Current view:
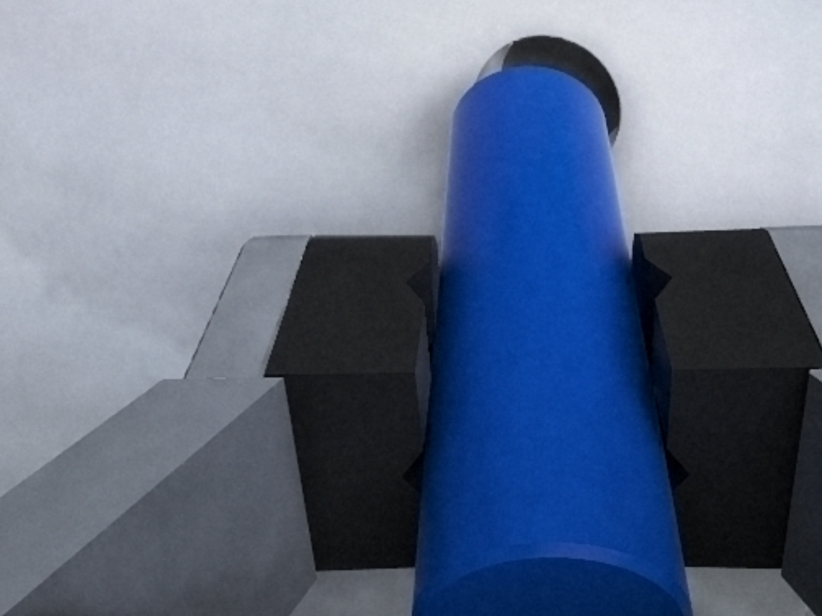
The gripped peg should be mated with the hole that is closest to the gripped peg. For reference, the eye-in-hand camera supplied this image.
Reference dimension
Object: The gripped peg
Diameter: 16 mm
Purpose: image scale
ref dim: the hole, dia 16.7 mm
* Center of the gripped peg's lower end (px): (527, 129)
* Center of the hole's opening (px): (543, 110)
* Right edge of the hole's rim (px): (619, 115)
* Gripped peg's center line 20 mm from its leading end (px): (534, 267)
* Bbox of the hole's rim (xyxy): [471, 36, 618, 182]
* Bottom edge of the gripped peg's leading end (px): (526, 190)
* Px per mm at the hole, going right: 8.8
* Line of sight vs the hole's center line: 18°
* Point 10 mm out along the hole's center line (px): (524, 134)
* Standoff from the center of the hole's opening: 7.9 mm

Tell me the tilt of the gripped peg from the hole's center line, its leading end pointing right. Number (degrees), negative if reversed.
-13

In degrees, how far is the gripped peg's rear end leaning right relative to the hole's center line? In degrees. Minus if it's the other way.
13

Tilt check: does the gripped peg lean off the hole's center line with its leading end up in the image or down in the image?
Up
